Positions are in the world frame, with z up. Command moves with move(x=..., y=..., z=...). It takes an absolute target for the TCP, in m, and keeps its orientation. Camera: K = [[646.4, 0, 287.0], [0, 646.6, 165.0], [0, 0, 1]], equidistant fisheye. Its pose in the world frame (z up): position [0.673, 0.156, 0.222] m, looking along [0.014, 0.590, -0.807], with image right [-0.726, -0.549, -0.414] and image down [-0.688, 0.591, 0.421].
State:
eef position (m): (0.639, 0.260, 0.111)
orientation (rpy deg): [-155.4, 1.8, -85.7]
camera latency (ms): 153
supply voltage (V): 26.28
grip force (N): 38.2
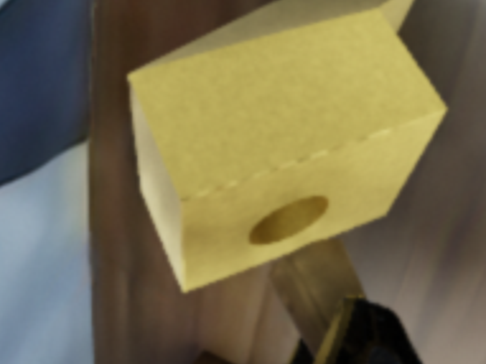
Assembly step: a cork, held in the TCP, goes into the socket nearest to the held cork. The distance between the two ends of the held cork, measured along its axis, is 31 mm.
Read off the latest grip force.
38.2 N
